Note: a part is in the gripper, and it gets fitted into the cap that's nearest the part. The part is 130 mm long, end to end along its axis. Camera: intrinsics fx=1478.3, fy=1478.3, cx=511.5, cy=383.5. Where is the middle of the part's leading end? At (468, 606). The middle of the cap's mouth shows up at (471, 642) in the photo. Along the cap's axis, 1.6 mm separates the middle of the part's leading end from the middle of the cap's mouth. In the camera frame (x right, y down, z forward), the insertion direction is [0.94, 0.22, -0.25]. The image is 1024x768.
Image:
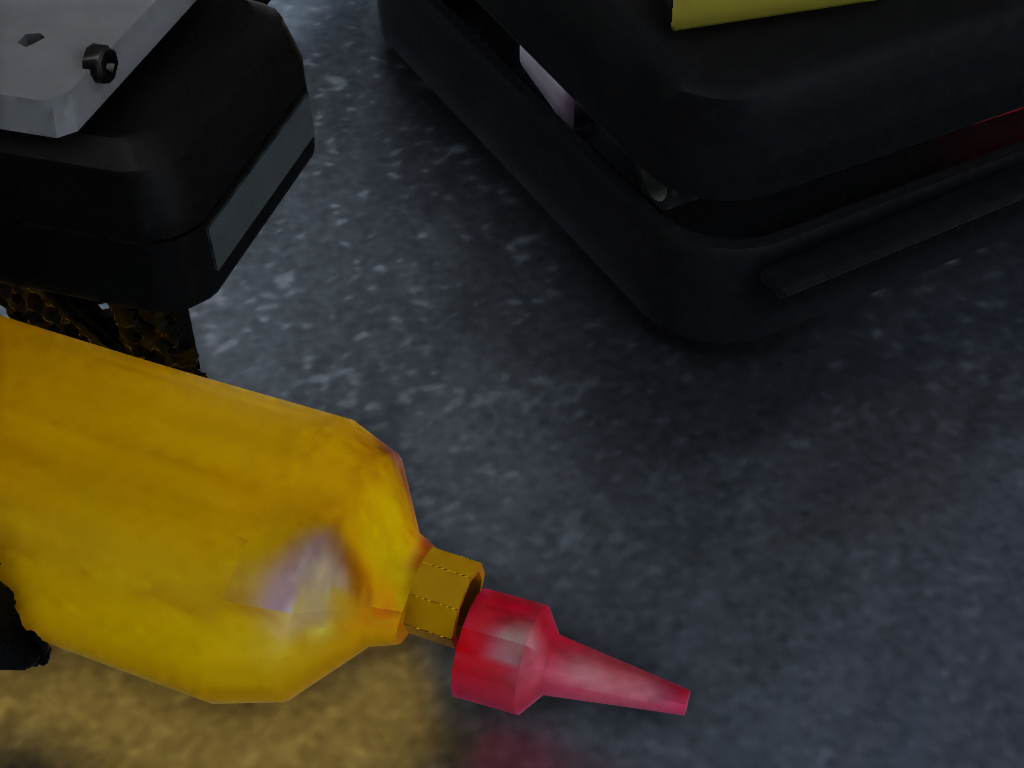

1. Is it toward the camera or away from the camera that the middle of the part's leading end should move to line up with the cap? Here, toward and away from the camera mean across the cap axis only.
Away
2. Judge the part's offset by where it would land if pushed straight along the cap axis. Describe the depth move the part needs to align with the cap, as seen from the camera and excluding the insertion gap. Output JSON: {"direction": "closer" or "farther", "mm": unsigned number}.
{"direction": "farther", "mm": 2.7}
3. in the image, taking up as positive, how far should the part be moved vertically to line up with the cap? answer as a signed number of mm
-5.8 mm
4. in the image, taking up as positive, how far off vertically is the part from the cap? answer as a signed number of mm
+5.8 mm
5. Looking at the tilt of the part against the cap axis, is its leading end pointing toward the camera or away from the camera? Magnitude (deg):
Away, 3 deg
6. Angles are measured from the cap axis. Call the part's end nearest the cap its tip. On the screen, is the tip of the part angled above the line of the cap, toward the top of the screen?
No
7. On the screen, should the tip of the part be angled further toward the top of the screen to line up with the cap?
Yes
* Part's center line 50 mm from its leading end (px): (208, 519)
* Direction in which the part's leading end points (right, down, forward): [0.94, 0.28, -0.22]
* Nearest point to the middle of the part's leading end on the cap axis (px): (463, 640)
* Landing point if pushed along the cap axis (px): (477, 608)
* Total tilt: 4 deg
